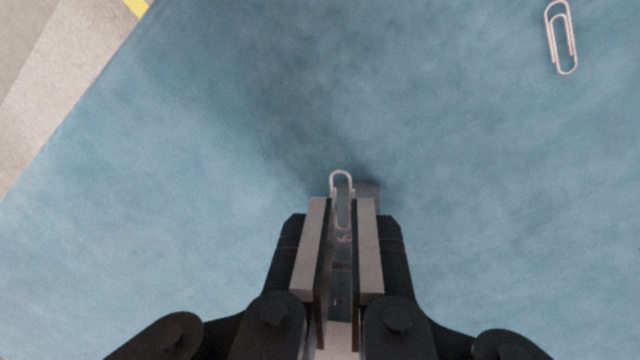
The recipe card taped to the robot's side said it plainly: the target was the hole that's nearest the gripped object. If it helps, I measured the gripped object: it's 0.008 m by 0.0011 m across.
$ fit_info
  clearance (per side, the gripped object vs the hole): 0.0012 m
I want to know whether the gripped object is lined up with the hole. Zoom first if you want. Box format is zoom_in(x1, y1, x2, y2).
zoom_in(290, 160, 430, 300)
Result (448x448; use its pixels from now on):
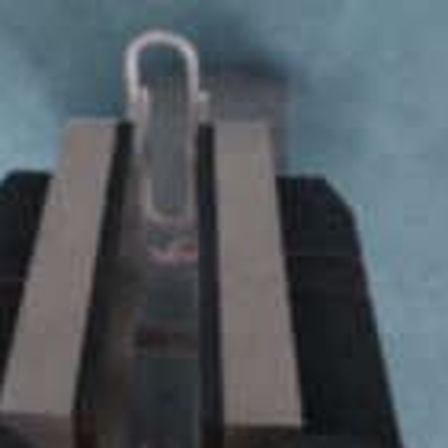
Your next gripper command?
Roll the gripped object 4° anticlockwise, as seen from its rear end. Then guide it straight in.
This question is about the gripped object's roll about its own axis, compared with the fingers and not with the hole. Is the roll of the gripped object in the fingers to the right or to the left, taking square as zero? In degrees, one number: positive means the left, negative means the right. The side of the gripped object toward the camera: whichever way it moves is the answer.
8
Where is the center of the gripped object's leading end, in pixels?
(169, 262)
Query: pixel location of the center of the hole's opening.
(171, 340)
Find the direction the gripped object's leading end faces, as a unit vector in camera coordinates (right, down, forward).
[0.05, 0.86, 0.51]
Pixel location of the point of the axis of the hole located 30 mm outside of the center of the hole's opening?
(162, 110)
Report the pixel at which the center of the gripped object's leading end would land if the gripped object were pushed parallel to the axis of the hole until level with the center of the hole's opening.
(172, 335)
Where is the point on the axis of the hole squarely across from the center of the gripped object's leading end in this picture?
(168, 266)
